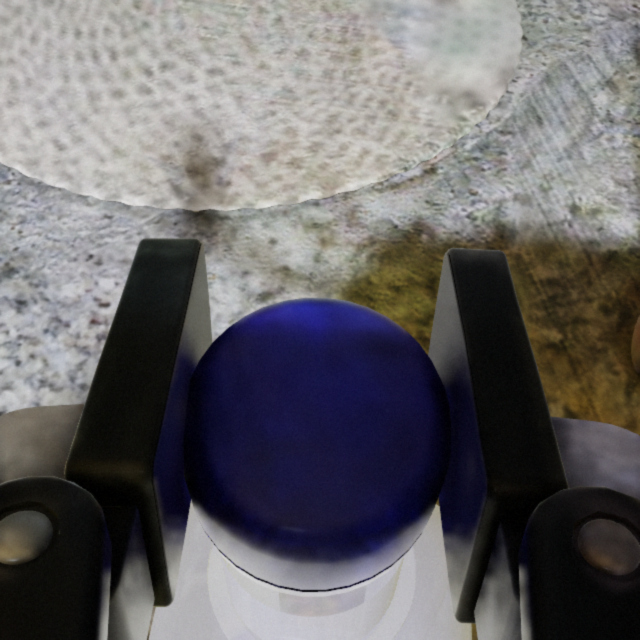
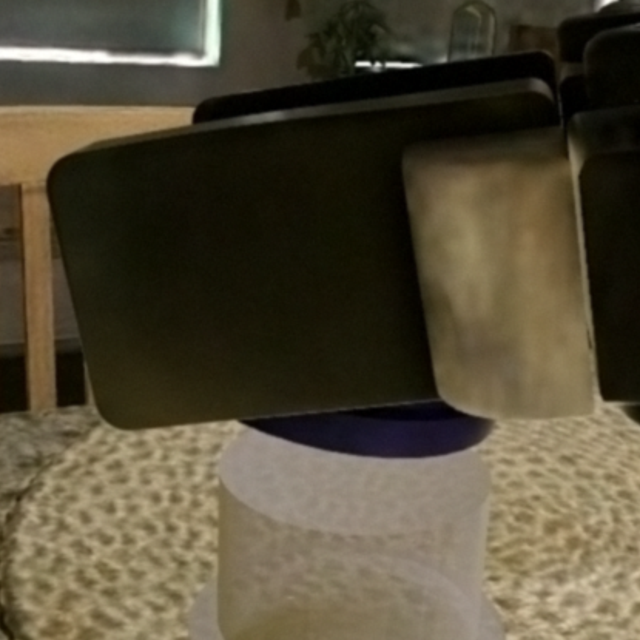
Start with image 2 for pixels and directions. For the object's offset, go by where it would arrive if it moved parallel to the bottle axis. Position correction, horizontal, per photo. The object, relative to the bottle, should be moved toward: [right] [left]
Right
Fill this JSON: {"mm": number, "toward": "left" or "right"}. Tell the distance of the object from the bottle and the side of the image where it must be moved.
{"mm": 2.5, "toward": "right"}
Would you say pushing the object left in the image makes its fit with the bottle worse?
Yes
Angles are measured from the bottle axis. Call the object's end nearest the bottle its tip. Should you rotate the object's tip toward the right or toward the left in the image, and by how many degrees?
Toward the right, 7.9°
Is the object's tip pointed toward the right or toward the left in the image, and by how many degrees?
Toward the left, 7.9°
